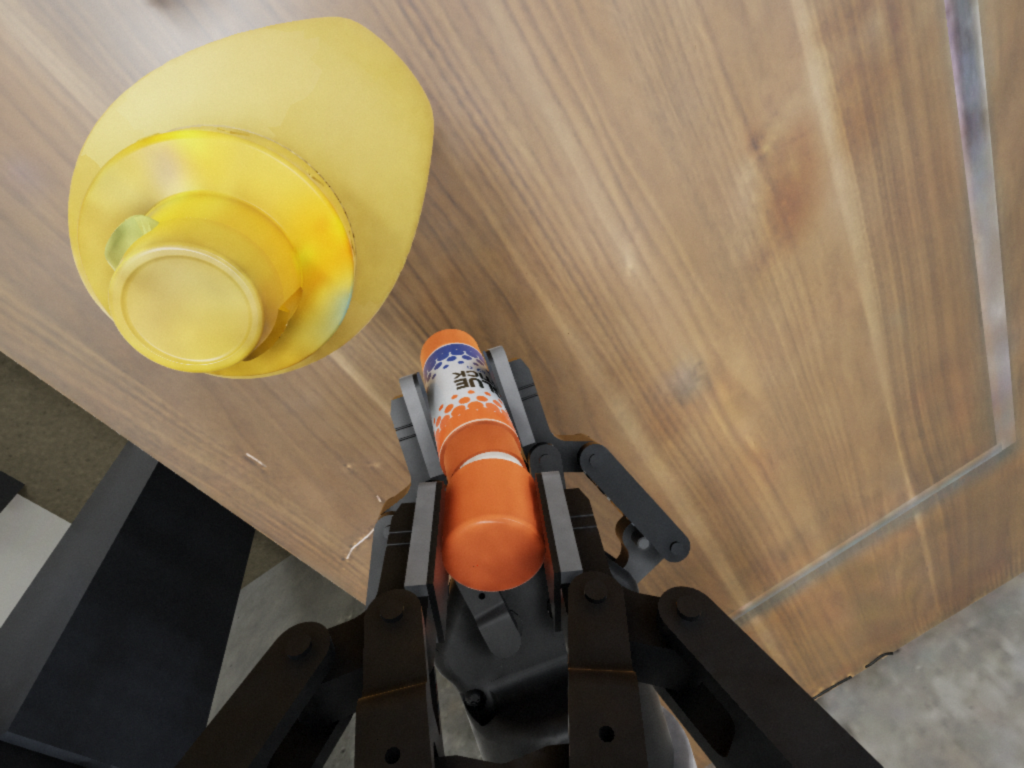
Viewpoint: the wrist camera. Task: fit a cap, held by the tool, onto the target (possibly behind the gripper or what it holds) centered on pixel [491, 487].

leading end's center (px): [491, 494]
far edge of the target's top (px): [499, 513]
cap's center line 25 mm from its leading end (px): [494, 559]
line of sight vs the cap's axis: 41°
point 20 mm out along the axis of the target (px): [506, 533]
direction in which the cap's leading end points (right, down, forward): [-0.06, -0.48, 0.87]
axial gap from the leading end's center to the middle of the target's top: 3.8 mm
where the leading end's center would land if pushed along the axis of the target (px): [488, 486]
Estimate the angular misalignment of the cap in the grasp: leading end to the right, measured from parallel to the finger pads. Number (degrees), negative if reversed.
0
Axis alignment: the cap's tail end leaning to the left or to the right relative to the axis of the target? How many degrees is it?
left, 10°
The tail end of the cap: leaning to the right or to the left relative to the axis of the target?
left
